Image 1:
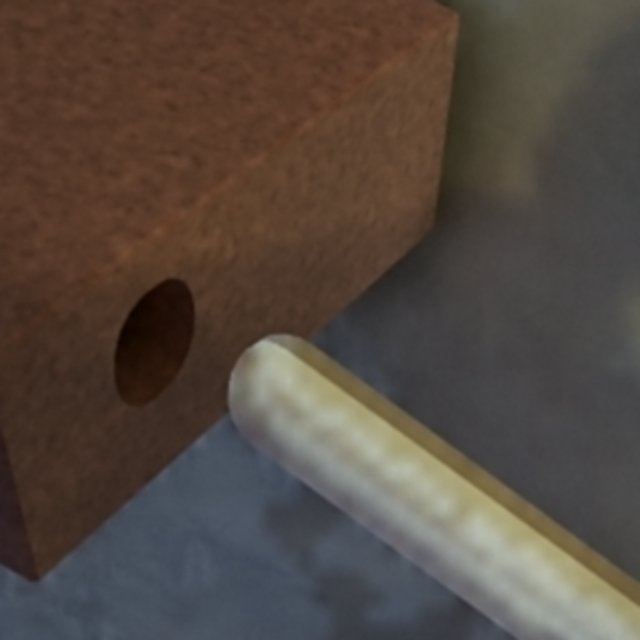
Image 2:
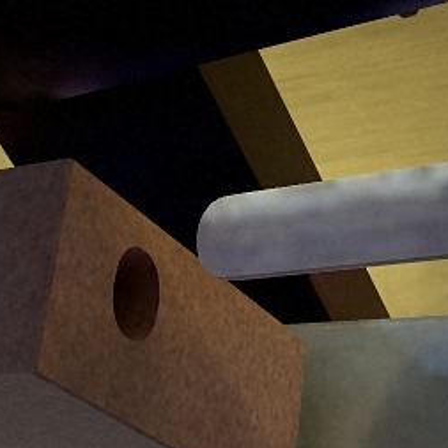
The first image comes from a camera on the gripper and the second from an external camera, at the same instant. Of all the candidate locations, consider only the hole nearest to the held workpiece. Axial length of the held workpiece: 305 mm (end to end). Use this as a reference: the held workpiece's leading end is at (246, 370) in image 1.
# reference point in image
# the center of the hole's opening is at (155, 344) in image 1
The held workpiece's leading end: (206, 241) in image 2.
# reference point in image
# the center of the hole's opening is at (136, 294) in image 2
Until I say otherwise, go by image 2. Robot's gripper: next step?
Tilt the held workpiece's back end 6° away from the camera, pivoting on its leading end. Shift the held workpiece 6.1 mm down in the image and 0.8 mm towards the camera. Then slide it straight in.
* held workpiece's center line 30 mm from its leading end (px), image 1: (525, 567)
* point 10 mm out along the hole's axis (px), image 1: (250, 398)
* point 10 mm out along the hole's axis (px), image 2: (201, 288)
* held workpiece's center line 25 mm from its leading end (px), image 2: (377, 219)
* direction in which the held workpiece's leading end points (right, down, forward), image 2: [-0.77, 0.10, 0.63]
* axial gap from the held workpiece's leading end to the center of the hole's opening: 11.1 mm
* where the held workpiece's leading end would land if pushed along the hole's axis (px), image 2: (135, 249)
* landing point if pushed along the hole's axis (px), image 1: (135, 307)
